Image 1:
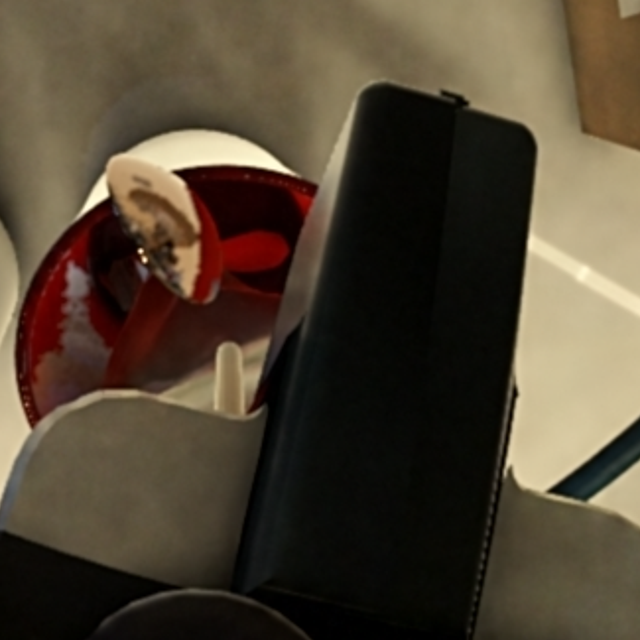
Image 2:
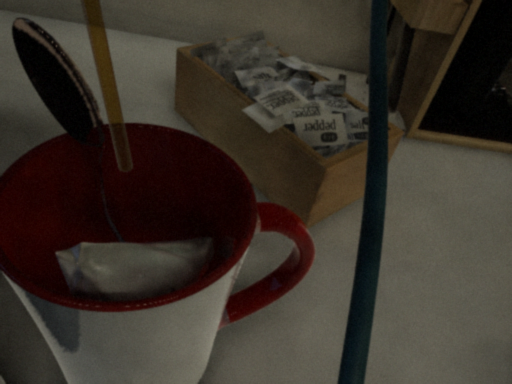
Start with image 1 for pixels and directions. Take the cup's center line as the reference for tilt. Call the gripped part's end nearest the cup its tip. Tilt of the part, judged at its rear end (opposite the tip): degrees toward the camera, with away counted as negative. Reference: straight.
9.2°

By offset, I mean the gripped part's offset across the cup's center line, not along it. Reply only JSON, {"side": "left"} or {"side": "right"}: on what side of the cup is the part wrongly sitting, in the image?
{"side": "right"}

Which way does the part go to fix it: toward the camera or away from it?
Away from the camera, 6 mm.

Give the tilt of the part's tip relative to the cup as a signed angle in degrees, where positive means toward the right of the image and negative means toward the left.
+2.8°

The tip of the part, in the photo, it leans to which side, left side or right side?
right

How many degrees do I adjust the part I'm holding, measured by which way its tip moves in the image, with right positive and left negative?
-2.8°
